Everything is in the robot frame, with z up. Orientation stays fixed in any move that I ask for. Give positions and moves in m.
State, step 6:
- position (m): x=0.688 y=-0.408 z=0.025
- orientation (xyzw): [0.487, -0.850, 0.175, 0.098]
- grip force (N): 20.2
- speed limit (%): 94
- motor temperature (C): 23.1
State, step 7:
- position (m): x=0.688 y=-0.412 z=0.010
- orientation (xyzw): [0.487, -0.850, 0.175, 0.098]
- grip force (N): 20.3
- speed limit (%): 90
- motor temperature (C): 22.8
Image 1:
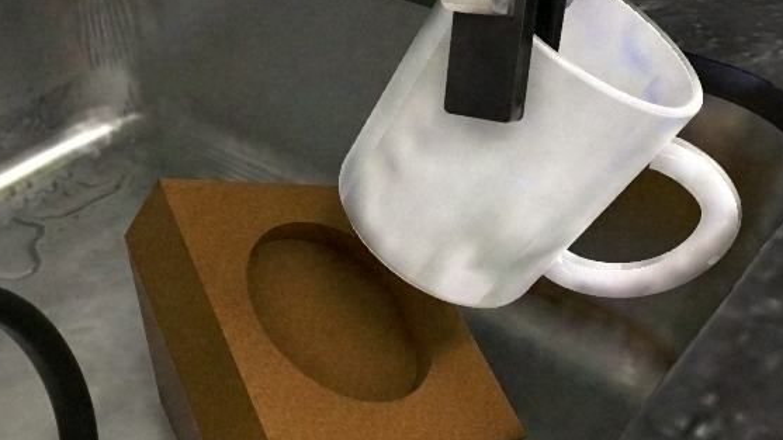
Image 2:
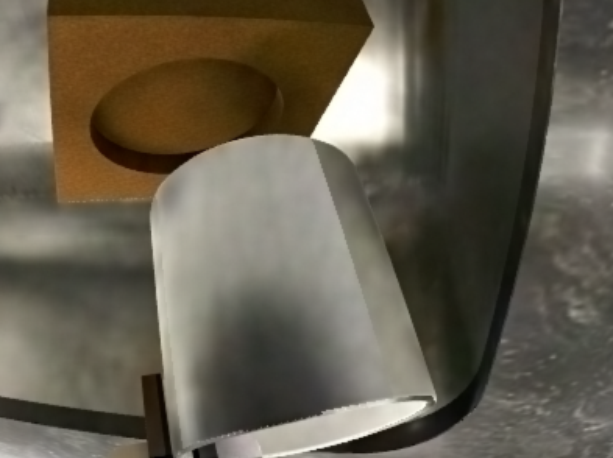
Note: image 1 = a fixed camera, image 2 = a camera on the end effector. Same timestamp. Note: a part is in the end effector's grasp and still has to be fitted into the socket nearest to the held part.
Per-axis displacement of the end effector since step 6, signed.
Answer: x=0.000 y=-0.004 z=-0.015
